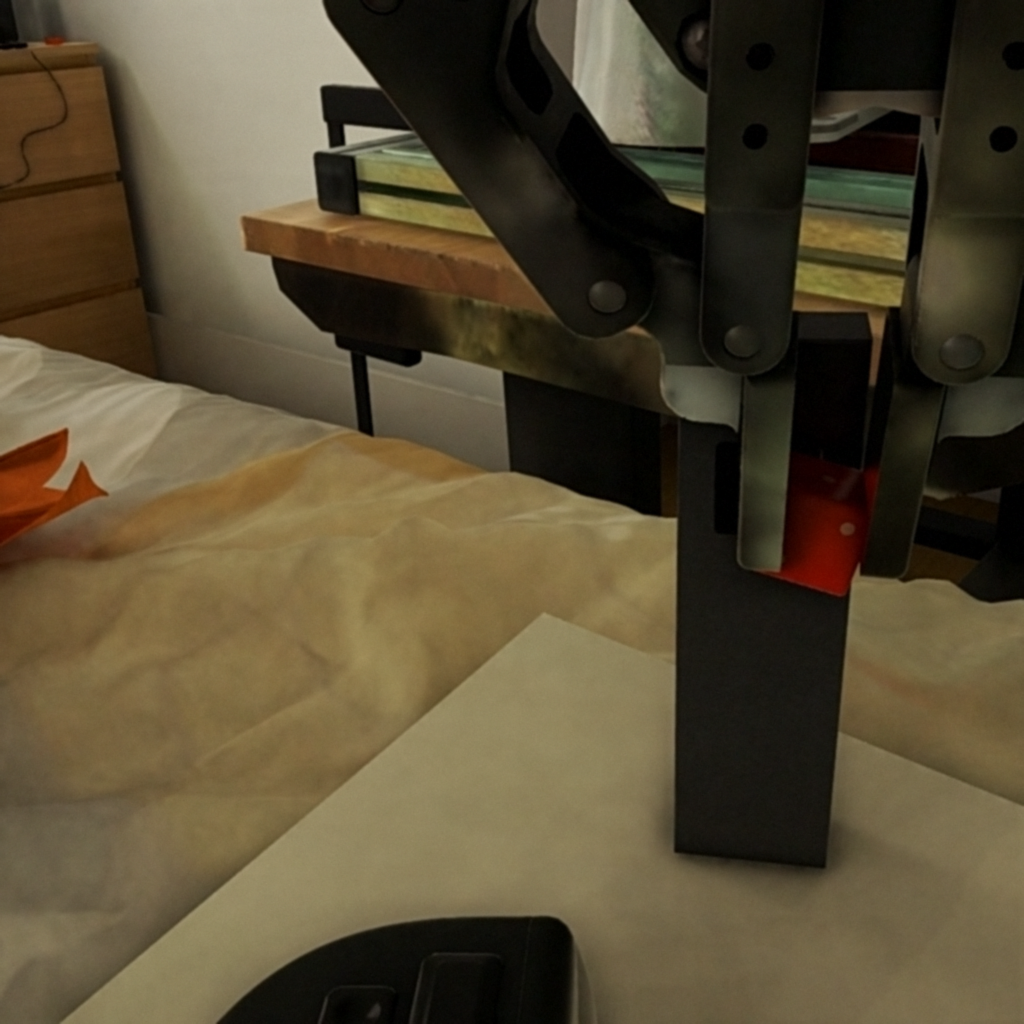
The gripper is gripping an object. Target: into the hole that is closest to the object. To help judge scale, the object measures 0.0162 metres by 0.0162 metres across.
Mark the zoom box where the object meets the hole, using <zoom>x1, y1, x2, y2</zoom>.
<zoom>590, 320, 990, 720</zoom>
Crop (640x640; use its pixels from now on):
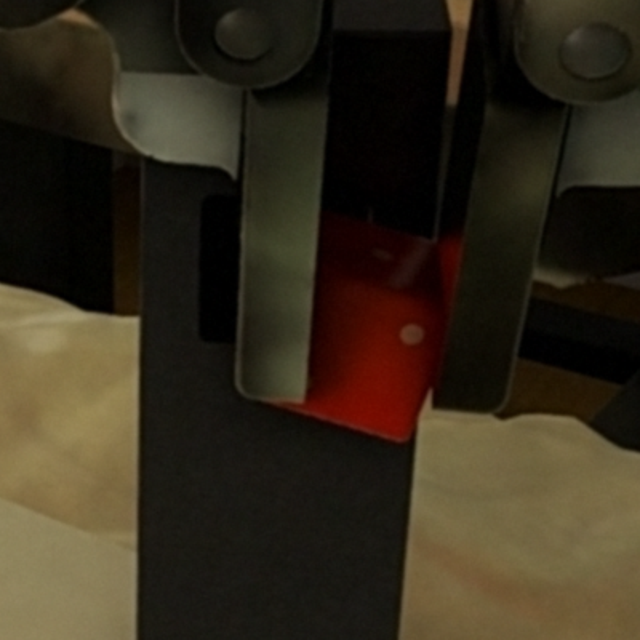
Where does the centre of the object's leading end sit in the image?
(356, 288)
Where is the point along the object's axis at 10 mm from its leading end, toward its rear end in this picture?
(355, 330)
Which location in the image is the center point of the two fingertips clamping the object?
(370, 342)
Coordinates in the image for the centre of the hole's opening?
(283, 273)
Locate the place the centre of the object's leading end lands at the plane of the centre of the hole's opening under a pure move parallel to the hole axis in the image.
(355, 271)
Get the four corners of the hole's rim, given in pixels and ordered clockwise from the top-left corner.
(200, 194), (374, 199), (363, 350), (197, 342)
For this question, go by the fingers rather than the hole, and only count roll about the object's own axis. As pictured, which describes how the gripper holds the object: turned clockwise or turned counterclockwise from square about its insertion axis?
It's held turned clockwise from square.
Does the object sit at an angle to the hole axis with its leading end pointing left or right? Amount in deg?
Right, 1 degree
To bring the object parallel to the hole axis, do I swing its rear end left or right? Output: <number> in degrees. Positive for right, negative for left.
1
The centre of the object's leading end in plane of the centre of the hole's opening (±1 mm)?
No
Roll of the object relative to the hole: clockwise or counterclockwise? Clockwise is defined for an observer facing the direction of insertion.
Clockwise
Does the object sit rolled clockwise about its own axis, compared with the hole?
Yes
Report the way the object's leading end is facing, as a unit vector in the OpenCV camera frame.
[0.23, -0.44, 0.87]
